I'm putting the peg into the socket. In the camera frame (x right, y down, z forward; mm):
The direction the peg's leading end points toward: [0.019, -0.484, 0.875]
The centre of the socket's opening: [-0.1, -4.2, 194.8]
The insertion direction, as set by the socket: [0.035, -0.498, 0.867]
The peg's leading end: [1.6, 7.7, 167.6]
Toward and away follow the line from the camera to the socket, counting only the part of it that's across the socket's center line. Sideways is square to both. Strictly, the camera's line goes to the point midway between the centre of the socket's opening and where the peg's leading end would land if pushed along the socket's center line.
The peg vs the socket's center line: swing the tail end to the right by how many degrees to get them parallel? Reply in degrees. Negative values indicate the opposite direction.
-1
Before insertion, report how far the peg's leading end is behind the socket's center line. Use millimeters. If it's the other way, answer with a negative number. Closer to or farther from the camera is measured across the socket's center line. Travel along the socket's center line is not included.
-3.4
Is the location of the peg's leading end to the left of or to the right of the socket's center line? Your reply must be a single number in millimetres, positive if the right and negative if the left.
2.6
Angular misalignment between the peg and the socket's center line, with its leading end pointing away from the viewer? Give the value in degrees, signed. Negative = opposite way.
1
